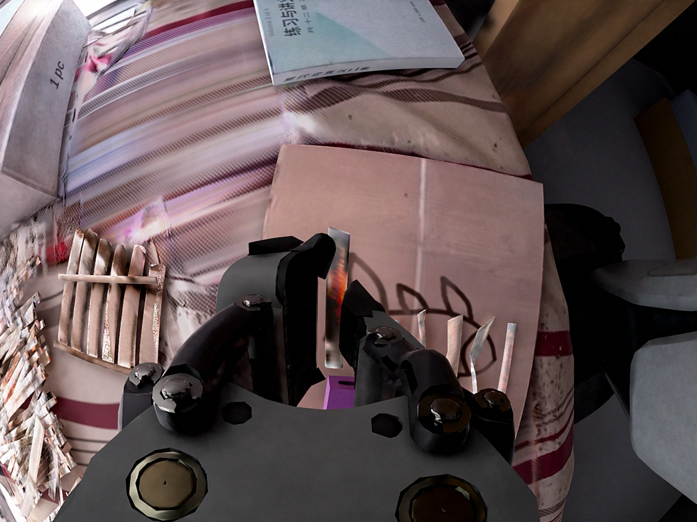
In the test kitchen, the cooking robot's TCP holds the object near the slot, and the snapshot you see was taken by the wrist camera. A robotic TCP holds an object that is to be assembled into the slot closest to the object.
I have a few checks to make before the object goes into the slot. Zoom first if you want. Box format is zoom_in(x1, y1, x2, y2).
zoom_in(300, 290, 410, 400)
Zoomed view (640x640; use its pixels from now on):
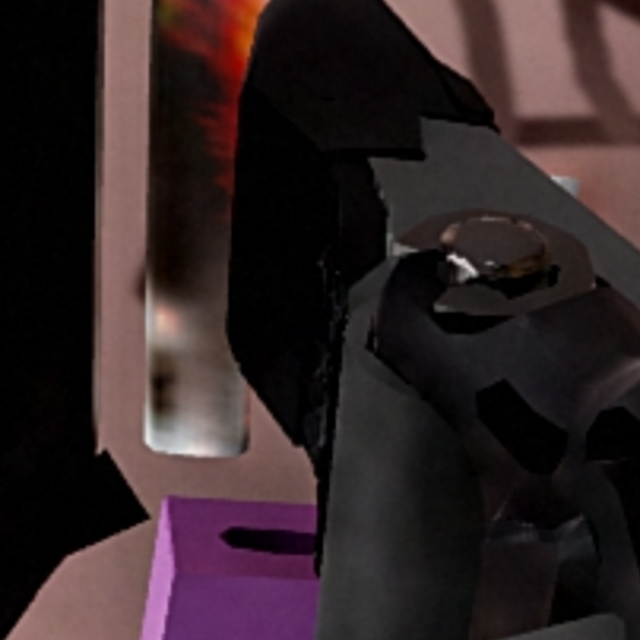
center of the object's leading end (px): [196, 449]
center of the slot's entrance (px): [276, 541]
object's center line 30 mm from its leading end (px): [211, 141]
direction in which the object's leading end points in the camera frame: [-0.06, 0.94, 0.34]
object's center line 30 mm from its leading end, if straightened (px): [250, 125]
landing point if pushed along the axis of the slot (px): [183, 530]

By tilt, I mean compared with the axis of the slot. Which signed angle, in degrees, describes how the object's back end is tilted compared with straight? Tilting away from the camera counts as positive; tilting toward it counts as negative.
-7°

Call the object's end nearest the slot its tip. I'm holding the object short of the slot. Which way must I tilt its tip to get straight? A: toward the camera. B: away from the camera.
A

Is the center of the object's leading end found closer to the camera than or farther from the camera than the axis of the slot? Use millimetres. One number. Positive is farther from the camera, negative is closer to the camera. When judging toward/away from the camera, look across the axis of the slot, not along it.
-1

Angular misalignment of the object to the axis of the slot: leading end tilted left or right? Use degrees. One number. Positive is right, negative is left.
+5

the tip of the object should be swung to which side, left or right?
left
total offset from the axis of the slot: 8 mm
